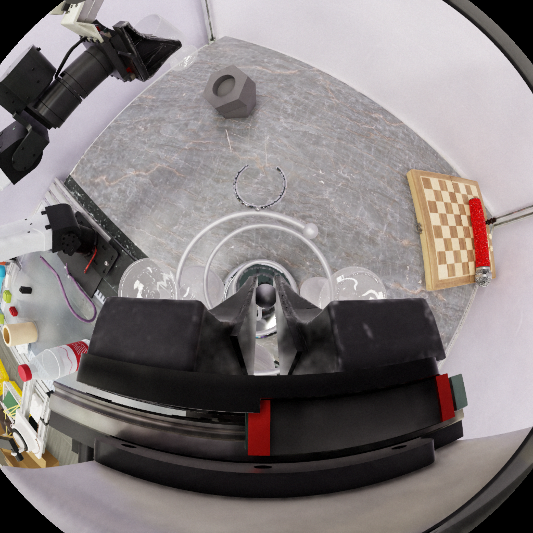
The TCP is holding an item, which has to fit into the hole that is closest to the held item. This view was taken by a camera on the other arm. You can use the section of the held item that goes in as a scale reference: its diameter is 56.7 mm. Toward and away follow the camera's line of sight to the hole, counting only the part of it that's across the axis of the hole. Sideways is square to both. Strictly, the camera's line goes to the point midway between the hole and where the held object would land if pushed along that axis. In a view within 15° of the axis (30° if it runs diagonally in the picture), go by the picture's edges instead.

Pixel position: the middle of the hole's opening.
(223, 85)

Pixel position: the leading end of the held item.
(184, 58)

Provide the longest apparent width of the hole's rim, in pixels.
26

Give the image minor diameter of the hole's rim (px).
18

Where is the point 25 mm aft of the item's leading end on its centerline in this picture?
(176, 52)

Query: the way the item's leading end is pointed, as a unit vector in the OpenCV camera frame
[0.26, -0.31, 0.91]

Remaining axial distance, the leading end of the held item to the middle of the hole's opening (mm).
Unclear from this far: about 120 to 178 mm. A closer look would help.

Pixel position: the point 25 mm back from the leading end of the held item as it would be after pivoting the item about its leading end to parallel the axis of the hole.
(175, 52)

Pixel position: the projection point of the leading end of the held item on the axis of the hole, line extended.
(182, 57)

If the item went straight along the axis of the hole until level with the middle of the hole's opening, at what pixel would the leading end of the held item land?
(225, 86)

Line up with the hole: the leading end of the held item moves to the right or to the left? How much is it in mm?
Hard to tell from this view: somewhere between 8.0 mm left and 2.0 mm right. I'd look again from closer, or from another side.

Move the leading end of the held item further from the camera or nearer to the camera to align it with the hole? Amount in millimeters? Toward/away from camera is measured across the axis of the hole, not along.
Can't tell exactly from this view: probably between 2.0 mm nearer and 12.0 mm further. A closer look or another angle would help.

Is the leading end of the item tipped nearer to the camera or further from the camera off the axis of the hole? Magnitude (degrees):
7 degrees further

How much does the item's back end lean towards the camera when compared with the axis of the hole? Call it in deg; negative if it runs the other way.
7

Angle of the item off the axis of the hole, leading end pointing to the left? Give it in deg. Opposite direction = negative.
2
